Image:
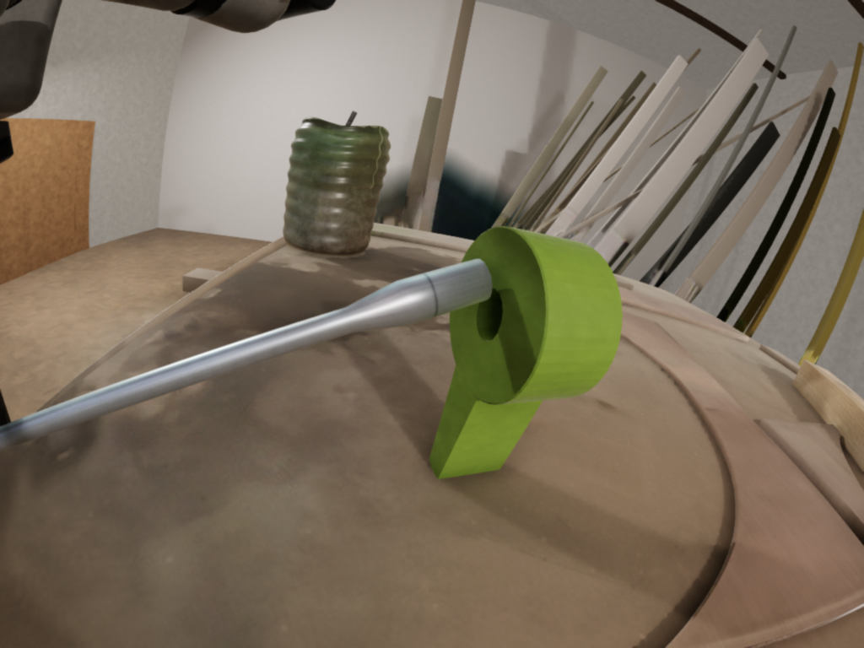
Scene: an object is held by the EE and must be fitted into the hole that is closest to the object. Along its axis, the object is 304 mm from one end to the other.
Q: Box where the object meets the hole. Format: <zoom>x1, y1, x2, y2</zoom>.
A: <zoom>340, 130, 560, 350</zoom>
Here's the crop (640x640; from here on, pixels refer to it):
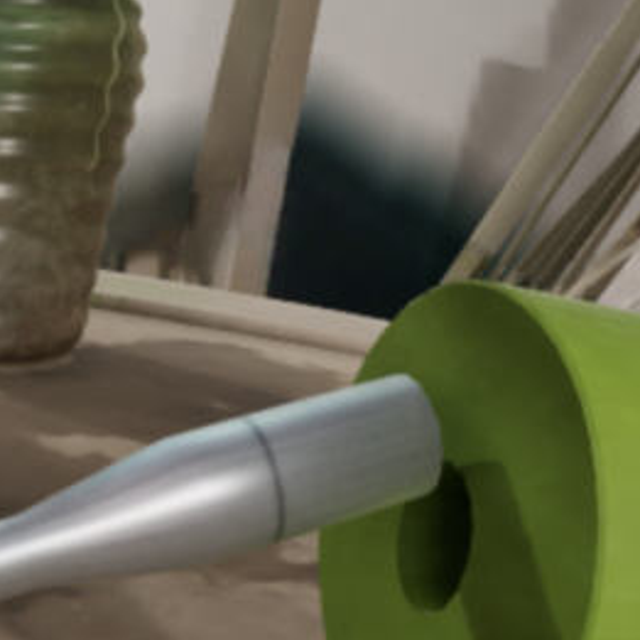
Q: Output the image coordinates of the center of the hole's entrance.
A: (432, 537)
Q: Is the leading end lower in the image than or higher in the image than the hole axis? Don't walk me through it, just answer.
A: Higher
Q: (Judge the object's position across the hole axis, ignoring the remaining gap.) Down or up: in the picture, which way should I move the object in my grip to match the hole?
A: down
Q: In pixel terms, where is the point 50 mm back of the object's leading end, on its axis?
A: (10, 568)
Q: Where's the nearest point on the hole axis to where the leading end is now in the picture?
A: (397, 535)
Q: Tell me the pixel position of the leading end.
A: (412, 434)
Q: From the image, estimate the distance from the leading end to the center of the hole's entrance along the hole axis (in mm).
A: 5.0 mm
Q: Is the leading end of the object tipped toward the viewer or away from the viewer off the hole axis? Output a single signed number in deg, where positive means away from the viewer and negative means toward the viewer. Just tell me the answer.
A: -1
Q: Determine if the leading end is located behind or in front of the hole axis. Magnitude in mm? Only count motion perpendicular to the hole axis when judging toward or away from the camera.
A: In front, 1.7 mm
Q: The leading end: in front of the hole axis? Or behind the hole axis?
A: In front
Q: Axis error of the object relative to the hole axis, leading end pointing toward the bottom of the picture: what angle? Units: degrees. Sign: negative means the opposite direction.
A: -21
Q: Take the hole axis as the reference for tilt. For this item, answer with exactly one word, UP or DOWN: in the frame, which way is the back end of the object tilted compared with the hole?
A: DOWN
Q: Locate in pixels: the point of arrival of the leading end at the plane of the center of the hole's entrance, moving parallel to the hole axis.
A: (447, 437)
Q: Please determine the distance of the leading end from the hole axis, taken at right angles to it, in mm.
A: 12.4 mm
